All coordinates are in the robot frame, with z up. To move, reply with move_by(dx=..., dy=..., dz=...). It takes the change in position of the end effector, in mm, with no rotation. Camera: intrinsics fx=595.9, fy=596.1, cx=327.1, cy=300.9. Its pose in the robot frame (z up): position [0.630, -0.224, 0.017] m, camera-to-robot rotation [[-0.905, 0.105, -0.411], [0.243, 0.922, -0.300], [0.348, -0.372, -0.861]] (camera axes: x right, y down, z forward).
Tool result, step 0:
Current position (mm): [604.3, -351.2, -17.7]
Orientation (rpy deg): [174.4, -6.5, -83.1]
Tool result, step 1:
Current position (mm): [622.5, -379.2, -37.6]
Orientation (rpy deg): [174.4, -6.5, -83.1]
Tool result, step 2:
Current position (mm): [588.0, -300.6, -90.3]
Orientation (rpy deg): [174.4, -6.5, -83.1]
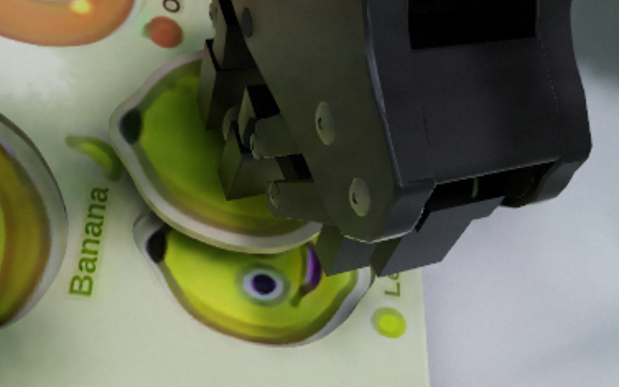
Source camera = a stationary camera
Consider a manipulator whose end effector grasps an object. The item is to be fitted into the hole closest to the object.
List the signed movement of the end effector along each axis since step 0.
[-16.3, 50.6, -72.6]

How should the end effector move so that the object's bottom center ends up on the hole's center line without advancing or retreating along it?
move_by(dx=-3.5, dy=18.6, dz=0.0)
